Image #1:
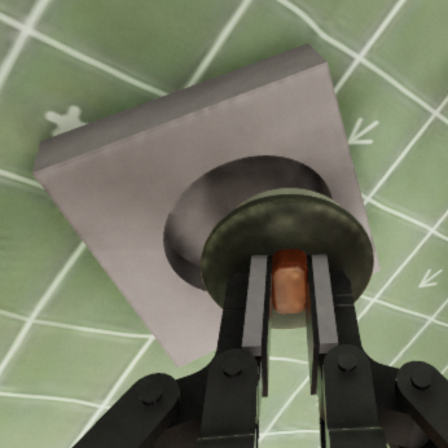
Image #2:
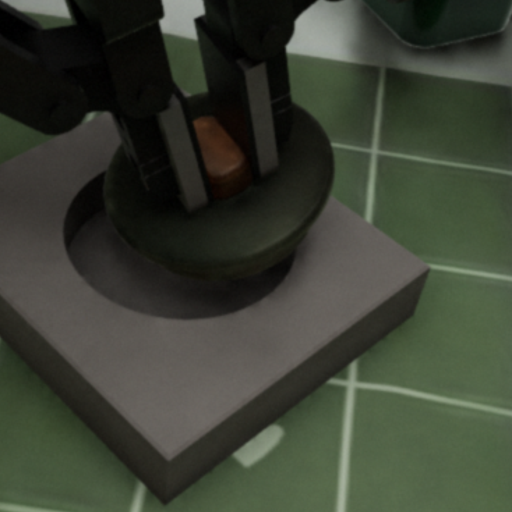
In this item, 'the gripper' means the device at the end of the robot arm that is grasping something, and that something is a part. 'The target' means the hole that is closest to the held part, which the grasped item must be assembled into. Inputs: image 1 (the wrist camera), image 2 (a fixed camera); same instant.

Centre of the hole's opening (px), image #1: (254, 229)
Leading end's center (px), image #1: (288, 242)
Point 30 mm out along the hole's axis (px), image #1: (275, 287)
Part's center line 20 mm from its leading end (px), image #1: (289, 282)
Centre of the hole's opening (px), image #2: (180, 230)
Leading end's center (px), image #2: (225, 206)
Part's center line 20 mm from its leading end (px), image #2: (212, 154)
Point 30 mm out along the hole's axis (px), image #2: (187, 142)
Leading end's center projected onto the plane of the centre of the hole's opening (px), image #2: (222, 226)
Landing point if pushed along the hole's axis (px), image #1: (283, 230)

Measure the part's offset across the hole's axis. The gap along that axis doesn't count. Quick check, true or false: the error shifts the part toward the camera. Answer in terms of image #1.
False

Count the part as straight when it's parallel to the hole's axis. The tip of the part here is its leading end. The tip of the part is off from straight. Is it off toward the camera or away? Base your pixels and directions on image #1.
away

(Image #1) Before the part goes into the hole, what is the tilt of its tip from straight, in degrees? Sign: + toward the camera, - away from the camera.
-5°

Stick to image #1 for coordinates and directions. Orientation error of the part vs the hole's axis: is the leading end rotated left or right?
Right

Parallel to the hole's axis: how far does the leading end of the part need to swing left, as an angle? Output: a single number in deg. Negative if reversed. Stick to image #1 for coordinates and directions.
+15
